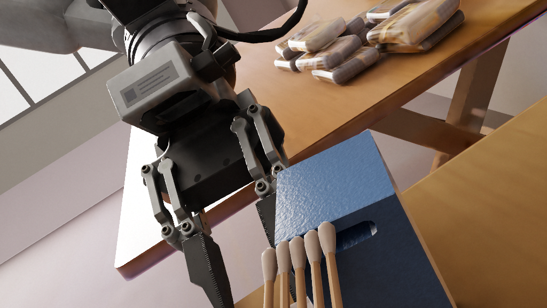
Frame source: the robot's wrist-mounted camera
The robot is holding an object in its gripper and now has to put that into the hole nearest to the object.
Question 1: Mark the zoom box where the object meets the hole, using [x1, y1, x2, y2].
[150, 8, 450, 308]
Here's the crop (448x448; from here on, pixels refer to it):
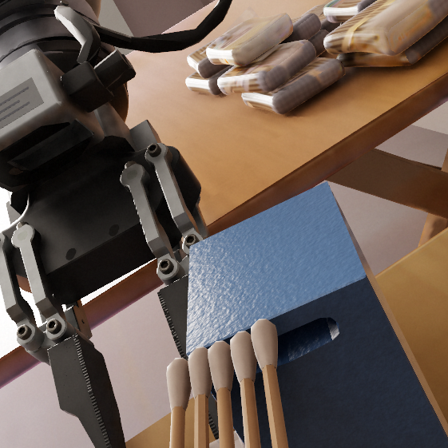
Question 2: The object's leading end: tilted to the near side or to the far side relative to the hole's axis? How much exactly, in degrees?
0°
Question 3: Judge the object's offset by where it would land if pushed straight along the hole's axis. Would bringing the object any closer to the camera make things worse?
Yes
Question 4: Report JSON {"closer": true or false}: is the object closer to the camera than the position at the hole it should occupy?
{"closer": true}
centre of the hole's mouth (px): [284, 349]
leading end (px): [222, 342]
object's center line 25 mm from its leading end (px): [227, 438]
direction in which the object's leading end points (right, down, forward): [0.02, -0.41, 0.91]
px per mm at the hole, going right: 5.5
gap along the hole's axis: 3.1 mm
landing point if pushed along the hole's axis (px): [222, 333]
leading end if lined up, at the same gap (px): [286, 358]
